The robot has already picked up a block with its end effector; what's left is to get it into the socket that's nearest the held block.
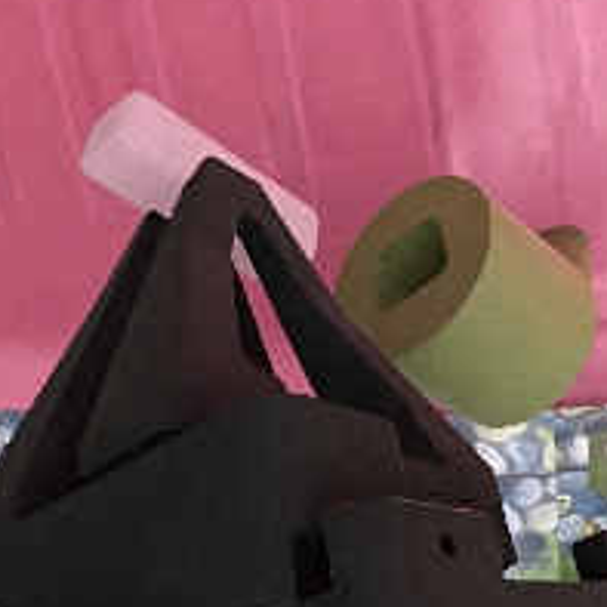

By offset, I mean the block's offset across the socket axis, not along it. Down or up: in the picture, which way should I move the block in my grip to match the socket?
up
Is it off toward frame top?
No
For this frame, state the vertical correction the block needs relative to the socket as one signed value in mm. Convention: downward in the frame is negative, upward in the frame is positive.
+12 mm
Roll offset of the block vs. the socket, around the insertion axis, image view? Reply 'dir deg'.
cw 12.2
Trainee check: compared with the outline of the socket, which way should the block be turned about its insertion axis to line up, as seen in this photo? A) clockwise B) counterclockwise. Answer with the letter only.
B
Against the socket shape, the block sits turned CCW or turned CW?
CW
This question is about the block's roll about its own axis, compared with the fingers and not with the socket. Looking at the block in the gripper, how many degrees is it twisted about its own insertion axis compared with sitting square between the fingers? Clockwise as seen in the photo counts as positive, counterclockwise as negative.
9.3°
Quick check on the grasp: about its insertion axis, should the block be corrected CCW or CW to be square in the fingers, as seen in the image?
CCW
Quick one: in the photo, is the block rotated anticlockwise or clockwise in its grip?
It's rotated clockwise in its grip.
